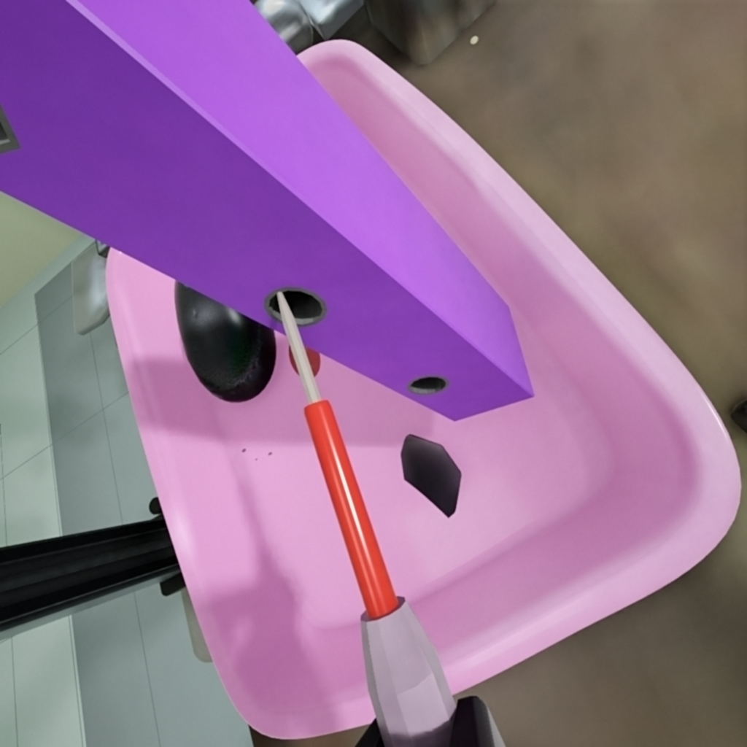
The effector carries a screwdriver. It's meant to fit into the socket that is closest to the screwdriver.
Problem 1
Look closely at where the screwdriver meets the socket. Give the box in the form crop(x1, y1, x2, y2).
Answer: crop(120, 180, 380, 440)
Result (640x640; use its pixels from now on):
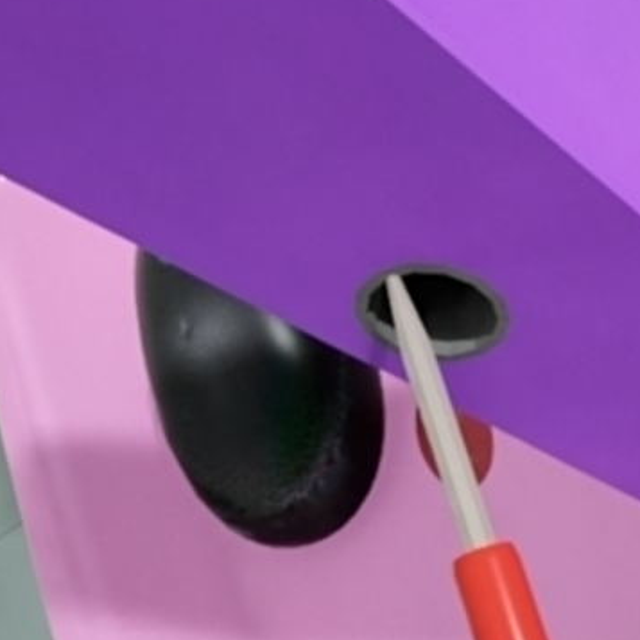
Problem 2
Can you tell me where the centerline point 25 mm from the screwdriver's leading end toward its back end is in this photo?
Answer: (496, 595)
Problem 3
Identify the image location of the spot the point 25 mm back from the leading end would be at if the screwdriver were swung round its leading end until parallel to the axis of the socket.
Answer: (358, 594)
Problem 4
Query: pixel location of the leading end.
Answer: (392, 278)
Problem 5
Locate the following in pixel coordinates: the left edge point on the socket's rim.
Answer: (366, 307)
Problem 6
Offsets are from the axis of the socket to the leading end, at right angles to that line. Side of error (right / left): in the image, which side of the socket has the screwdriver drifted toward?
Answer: Left
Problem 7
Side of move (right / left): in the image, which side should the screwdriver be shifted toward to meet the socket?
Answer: Right
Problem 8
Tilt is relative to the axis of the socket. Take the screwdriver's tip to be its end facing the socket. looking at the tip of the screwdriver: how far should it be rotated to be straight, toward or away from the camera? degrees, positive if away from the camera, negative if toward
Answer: +9°
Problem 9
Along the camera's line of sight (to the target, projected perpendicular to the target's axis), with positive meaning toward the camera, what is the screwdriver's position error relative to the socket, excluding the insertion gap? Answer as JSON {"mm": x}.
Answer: {"mm": 5}
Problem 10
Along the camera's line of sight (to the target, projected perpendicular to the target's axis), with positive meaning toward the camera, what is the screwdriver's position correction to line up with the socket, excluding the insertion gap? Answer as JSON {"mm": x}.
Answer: {"mm": -5}
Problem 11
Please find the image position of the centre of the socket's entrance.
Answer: (433, 316)
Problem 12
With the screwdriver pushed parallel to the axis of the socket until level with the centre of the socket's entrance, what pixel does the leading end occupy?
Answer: (394, 267)
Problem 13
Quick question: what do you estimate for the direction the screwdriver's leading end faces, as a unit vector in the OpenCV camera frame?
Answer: [-0.34, -0.91, 0.25]
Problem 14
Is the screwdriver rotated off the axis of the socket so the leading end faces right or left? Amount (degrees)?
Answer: left, 21 degrees
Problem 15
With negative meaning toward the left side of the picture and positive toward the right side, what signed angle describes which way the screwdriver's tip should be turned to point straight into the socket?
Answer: +21°
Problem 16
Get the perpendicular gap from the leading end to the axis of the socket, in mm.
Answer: 6 mm
